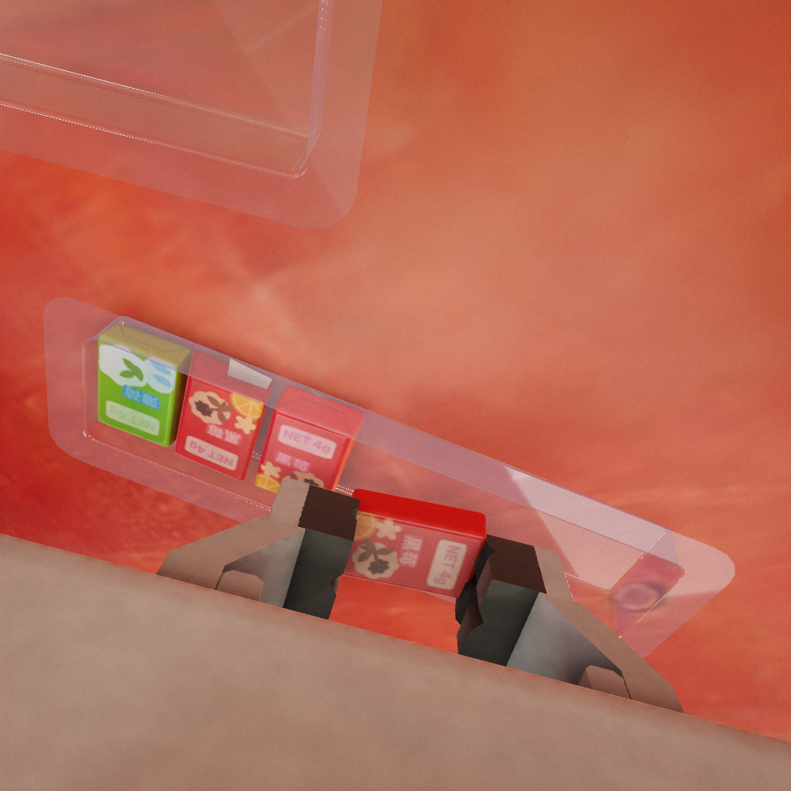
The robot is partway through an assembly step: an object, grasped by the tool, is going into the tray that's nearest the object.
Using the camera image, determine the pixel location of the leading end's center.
(411, 531)
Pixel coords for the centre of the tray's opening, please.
(368, 499)
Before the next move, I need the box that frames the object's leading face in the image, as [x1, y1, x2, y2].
[340, 484, 487, 574]
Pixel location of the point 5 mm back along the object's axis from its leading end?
(410, 549)
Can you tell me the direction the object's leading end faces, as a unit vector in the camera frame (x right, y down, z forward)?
[0.08, -0.51, 0.86]
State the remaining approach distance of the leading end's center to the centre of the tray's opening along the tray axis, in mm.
6 mm
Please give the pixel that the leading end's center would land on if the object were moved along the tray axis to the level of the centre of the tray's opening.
(418, 509)
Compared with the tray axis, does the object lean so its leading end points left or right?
left
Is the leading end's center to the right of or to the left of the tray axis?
right
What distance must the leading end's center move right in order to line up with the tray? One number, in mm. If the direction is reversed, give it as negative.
-10
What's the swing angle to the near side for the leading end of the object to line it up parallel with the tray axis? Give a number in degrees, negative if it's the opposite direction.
11
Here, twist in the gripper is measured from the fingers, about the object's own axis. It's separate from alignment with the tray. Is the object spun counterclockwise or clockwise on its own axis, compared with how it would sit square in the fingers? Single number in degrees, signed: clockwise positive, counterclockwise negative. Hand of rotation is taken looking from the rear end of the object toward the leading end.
-5
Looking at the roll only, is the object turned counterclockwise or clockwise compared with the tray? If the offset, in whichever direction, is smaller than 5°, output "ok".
counterclockwise
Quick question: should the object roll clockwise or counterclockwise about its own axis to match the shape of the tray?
clockwise
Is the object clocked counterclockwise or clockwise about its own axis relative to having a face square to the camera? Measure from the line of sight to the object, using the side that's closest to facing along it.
clockwise
